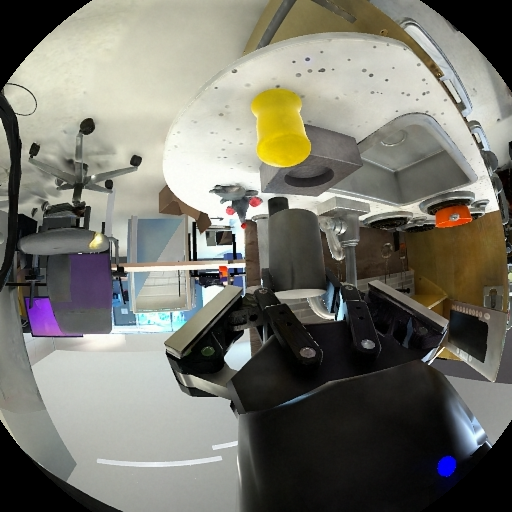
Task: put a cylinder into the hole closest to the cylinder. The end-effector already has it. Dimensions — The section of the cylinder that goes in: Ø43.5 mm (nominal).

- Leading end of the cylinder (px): (292, 221)
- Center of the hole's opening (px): (309, 177)
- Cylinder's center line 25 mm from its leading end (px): (295, 249)
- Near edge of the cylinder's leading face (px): (289, 208)
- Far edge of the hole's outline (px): (309, 187)
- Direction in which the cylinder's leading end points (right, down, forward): [-0.01, -0.94, 0.35]
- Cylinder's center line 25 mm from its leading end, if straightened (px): (295, 251)
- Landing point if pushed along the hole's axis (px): (287, 179)
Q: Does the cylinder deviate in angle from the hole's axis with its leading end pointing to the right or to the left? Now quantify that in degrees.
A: 1° left
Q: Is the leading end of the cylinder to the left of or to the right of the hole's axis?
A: Left
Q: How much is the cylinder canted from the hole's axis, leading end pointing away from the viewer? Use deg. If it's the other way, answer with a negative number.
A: 15
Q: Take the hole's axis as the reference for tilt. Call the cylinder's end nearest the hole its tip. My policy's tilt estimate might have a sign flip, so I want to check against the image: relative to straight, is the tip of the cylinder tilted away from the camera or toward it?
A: The tip is tilted away from the camera.
